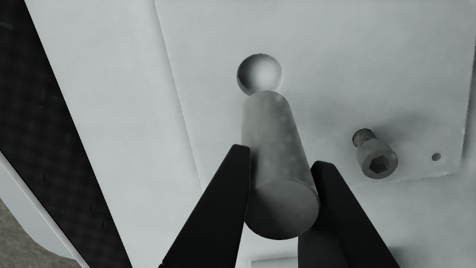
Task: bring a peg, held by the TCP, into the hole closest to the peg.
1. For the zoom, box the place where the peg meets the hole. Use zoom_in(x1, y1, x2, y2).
zoom_in(140, 40, 360, 260)
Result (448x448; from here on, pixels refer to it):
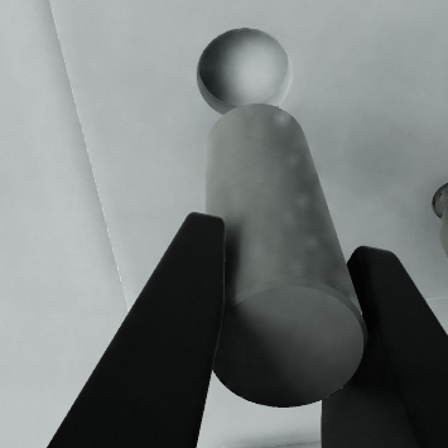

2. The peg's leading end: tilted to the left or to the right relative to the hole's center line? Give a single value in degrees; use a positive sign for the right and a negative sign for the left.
-1

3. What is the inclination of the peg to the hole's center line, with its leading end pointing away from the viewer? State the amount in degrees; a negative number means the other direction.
0

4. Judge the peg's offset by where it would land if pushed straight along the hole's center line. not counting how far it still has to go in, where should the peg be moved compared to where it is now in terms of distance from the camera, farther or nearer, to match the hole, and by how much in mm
nearer, 5 mm

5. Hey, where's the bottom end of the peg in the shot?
[255, 150]

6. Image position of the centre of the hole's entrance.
[244, 75]

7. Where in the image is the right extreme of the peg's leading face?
[306, 144]

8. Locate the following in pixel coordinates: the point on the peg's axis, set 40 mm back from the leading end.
[279, 296]

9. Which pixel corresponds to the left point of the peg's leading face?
[205, 156]

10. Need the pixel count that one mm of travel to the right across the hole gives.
5.5

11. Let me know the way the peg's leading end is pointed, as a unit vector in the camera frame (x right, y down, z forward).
[0.00, -0.45, 0.89]

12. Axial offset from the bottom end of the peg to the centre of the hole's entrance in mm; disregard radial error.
23 mm

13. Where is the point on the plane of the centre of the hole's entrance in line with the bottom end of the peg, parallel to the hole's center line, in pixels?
[249, 99]

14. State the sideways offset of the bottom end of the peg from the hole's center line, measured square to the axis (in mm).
5 mm
